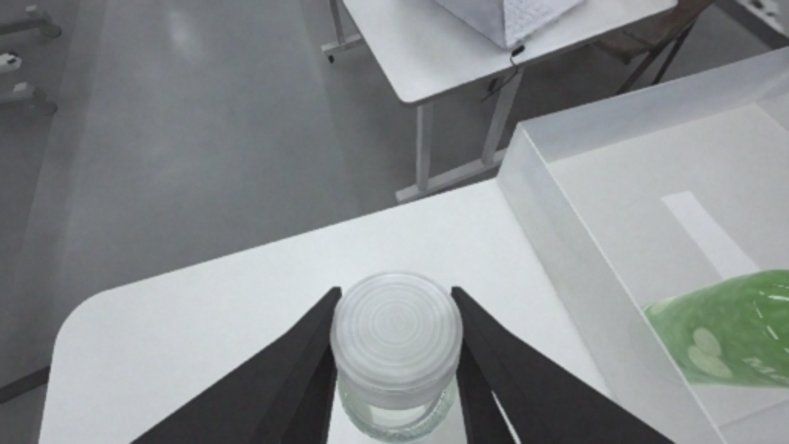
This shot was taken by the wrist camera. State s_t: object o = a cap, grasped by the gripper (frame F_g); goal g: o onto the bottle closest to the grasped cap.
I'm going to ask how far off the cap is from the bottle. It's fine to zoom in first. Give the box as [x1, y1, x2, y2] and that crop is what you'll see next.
[260, 174, 530, 444]
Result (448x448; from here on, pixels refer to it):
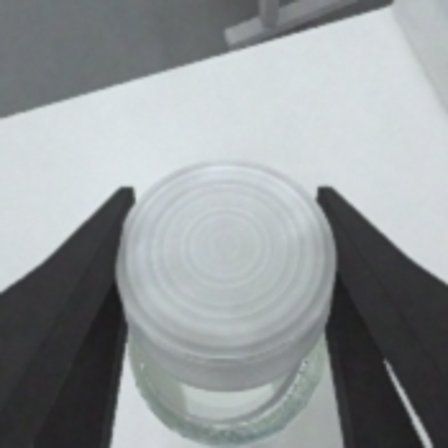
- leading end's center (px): x=226, y=278
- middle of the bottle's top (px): x=217, y=323
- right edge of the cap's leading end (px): x=330, y=279
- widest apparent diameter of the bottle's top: 180 px
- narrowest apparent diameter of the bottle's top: 163 px
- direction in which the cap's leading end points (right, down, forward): [0.03, 0.73, 0.68]
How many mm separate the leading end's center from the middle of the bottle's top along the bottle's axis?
Unclear when looking along the axis: about 10 to 23 mm. A look from the side would settle it.
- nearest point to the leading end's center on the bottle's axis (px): x=212, y=321
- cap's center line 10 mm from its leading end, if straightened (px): x=223, y=272
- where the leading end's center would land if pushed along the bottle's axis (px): x=229, y=285
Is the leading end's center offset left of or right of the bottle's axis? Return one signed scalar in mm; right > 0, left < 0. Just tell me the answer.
2.7
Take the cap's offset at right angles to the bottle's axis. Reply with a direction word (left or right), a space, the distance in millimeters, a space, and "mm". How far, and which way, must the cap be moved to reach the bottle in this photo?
left 2.7 mm
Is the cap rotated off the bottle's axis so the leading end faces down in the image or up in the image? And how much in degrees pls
21.3 deg down
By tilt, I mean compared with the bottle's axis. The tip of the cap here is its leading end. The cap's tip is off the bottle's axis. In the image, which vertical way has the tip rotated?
Down
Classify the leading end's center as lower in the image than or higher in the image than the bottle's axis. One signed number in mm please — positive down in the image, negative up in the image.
-7.6
